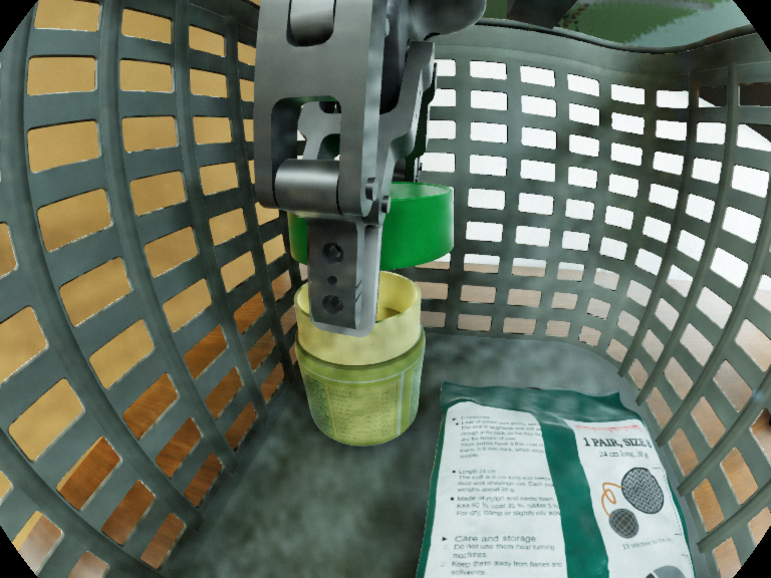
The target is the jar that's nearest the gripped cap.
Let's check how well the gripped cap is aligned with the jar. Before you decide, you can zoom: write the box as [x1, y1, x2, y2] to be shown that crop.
[260, 180, 520, 440]
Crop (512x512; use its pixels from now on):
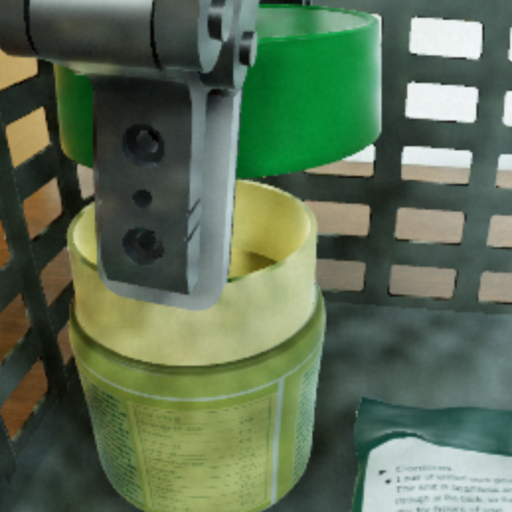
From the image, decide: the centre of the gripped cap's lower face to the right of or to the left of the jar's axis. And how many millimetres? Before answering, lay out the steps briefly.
Leading end at (220, 123), jar at (191, 221)
Gap along the axis ≈ 27.4 mm
Pushed straight on, it lands at (223, 237)
Its miss has a component of 31.3 px to the right
Scale that way ≈ 4.19 px/mm
Offset = 31.3 / 4.19 = 7.5 mm
So: 7.5 mm right
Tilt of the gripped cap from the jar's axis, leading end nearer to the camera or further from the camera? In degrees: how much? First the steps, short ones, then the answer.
Leading end at (220, 123)
10 mm back along its center line: (218, 78)
If it were straight, that would be at (219, 78)
The difference has a component of 0.0 px further from the camera
At about 0.97 px/mm, that's 0.0 / 0.97 = 0.0 mm
Its rear end leans asin(0.0 / 10) = 0° that way
So: 0 degrees
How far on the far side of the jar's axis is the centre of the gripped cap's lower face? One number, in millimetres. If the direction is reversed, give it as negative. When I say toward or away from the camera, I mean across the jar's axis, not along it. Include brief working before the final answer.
Leading end at (220, 123), jar at (191, 221)
Gap along the axis ≈ 27.4 mm
Pushed straight on, it lands at (223, 237)
Its miss has a component of 16.8 px nearer to the camera
Scale that way ≈ 1.83 px/mm
Offset = 16.8 / 1.83 = 9.2 mm
So: -9.2
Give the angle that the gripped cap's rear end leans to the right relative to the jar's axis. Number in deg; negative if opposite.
-2
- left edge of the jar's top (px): (67, 226)
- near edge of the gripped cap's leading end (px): (228, 180)
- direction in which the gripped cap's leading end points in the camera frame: [0.04, 0.91, 0.42]
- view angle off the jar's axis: 65 degrees
